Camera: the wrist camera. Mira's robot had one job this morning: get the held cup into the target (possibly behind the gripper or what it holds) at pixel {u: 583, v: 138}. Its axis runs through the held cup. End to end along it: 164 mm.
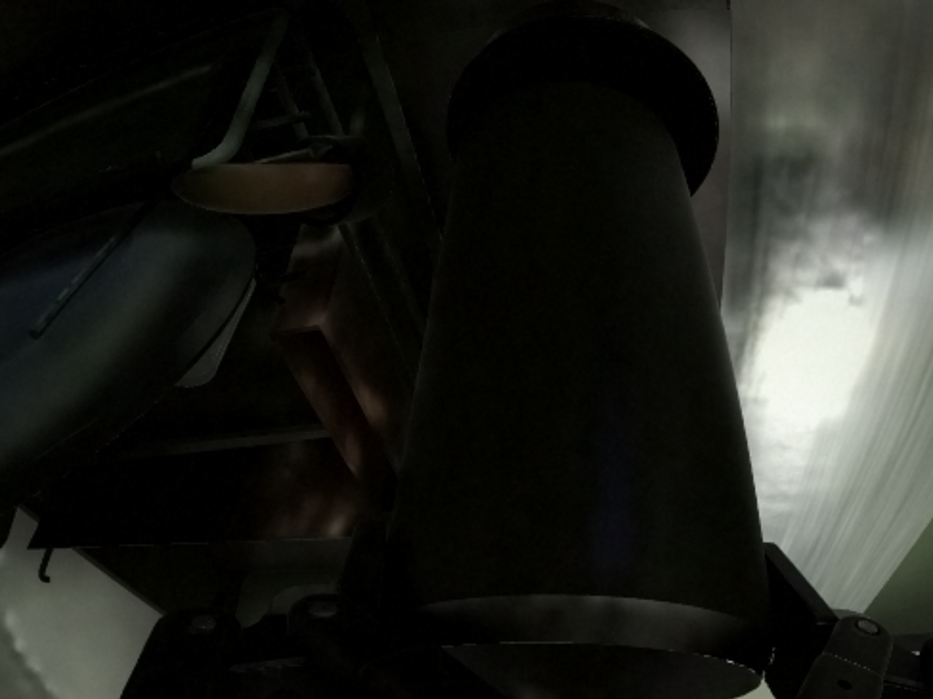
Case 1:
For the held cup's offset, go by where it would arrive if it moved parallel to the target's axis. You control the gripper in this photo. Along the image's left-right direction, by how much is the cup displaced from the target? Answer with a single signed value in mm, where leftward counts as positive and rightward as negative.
+6 mm

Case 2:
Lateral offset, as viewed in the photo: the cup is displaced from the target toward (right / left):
Left

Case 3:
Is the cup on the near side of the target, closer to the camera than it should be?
No

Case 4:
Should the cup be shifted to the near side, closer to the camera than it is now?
Yes

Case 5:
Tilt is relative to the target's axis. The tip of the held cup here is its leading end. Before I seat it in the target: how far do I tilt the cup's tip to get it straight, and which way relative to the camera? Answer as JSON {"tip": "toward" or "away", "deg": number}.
{"tip": "away", "deg": 5}

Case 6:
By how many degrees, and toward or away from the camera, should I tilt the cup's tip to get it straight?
5 degrees, away from the camera.
